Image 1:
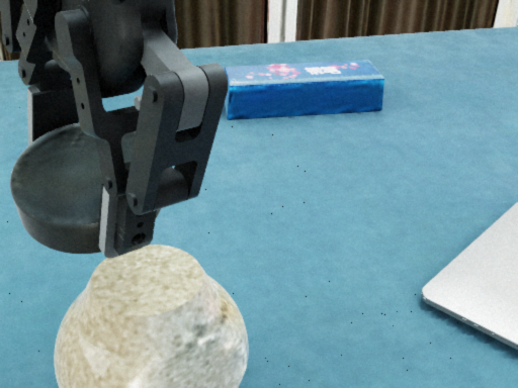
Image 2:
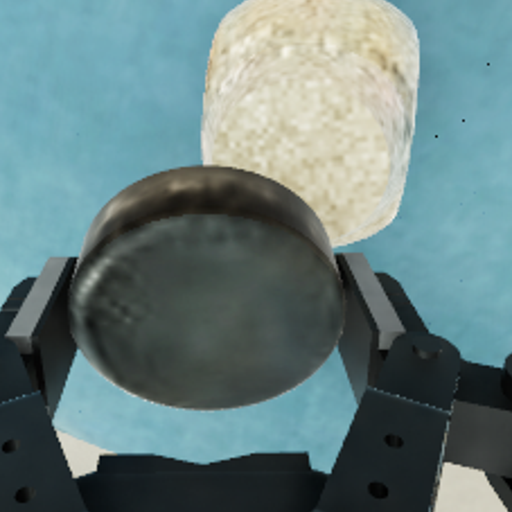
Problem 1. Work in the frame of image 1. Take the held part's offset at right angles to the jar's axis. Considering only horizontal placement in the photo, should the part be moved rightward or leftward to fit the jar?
It should be moved rightward.

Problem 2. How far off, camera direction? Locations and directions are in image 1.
12.1 mm too far from the camera.

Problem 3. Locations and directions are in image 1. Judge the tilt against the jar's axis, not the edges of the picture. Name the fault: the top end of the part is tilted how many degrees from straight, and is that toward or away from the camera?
15 degrees toward the camera

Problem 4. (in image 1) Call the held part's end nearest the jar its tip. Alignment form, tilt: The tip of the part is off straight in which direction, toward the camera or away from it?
The tip is off straight by 15° away from the camera.

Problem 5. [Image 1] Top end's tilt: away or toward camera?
toward

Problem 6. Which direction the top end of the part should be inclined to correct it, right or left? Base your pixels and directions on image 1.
It should be inclined to the right.

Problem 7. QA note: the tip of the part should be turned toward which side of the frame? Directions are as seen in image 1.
Left

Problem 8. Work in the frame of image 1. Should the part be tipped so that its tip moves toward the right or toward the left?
Its tip should move toward the left.
